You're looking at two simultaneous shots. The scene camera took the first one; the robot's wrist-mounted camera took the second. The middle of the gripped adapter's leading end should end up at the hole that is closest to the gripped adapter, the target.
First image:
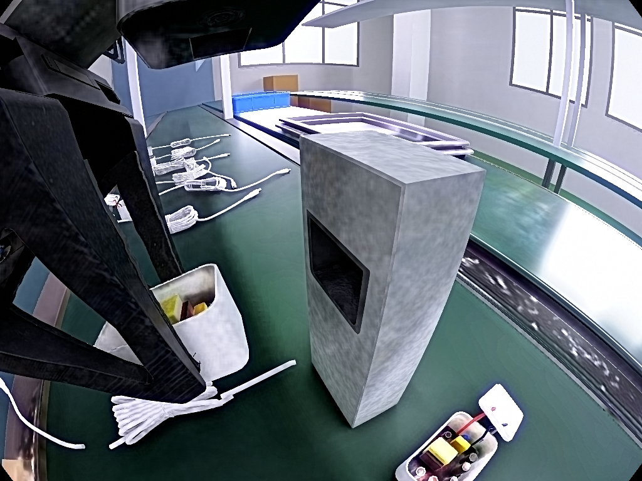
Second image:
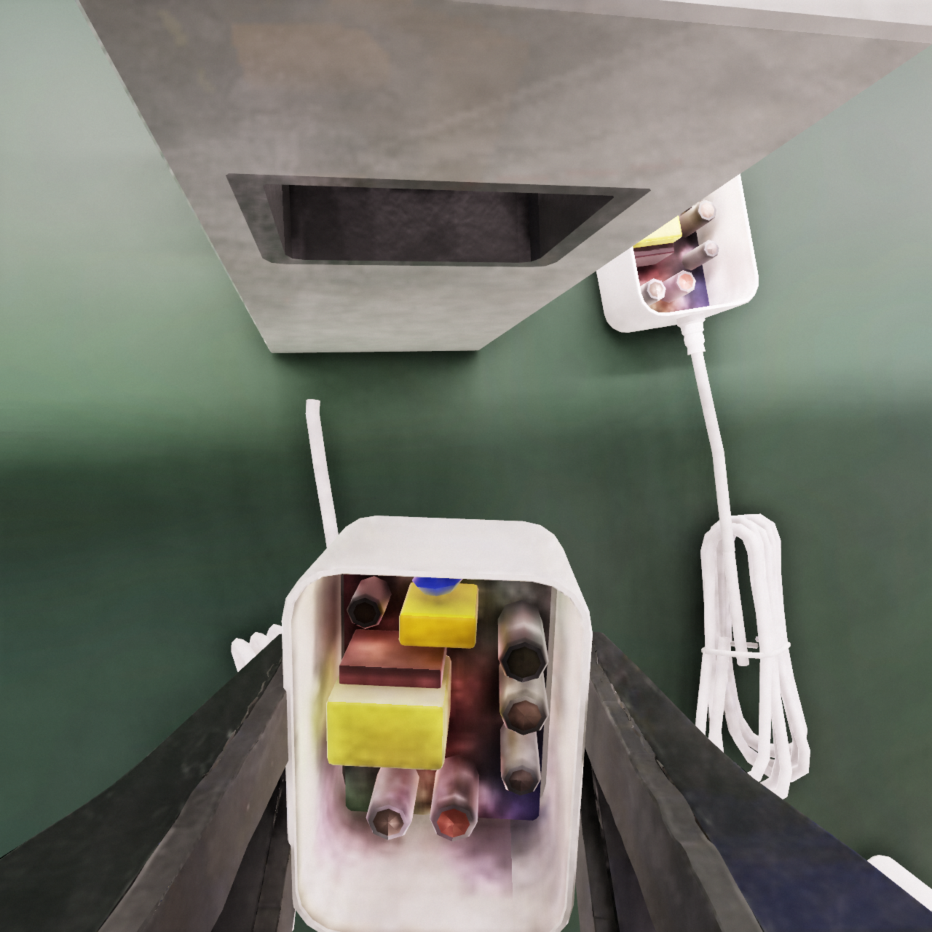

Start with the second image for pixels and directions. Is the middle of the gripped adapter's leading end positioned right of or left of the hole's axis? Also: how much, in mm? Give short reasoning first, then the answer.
Leading end at (444, 535), hole at (429, 231)
Gap along the axis ≈ 37.1 mm
Pushed straight in, it lands at (432, 236)
Its miss has a component of 2.8 px right
Scale that way ≈ 8.2 px/mm
Offset = 2.8 / 8.2 = 0.3 mm
=> 0.3 mm right
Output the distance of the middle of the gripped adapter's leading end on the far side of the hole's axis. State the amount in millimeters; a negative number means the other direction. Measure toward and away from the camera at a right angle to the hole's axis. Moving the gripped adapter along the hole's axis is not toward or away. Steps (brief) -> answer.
The second image: leading end at (444, 535), hole at (429, 231)
The first image: leading end at (233, 308), hole at (332, 271)
Let g be the gap along the axis, d the offset away from the second image's camera, and s the offset to the right in the second image
s ≈ 0.3 mm
In the second image it looks 36.0 mm out along the axis: 0.95 g + 0.3 d = 36.0
In the first image it looks 1.8 mm across the axis (down is positive): 0.83 d + 0.56 s = 1.8
Solving: g = 37.3 mm, d = 2.0 mm
=> 2.0
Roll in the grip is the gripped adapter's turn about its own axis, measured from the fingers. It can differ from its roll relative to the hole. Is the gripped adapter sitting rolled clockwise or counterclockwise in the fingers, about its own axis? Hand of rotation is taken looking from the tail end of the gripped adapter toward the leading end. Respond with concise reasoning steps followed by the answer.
Across its leading end, its midline runs from (331, 531) to (559, 540)
Square in the fingers, that would run from (329, 533) to (558, 538)
So it's rolled about 3° counterclockwise
=> Counterclockwise
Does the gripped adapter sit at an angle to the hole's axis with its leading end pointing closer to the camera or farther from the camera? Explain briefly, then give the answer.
If it were straight, the gripped adapter would be seen about 97° from end-on
It's seen about 107° from end-on
Its tail end leans 107 - 97 = 10° farther from the camera, so its leading end points closer to the camera
=> Closer
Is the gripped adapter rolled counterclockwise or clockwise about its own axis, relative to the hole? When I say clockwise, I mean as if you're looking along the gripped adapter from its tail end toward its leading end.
Counterclockwise
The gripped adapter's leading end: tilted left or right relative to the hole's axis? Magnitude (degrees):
4 deg right
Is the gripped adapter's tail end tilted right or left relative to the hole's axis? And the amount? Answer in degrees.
4 deg left
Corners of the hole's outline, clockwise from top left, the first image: (310, 217), (363, 271), (356, 329), (312, 271)
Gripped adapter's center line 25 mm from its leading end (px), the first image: (170, 334)
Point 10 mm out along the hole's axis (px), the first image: (307, 279)
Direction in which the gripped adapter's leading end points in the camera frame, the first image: [0.89, -0.39, 0.24]
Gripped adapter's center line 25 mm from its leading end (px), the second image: (440, 717)
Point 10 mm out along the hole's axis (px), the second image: (432, 314)
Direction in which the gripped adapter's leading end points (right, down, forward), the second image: [0.03, -0.98, -0.20]
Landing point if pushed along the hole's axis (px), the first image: (333, 276)
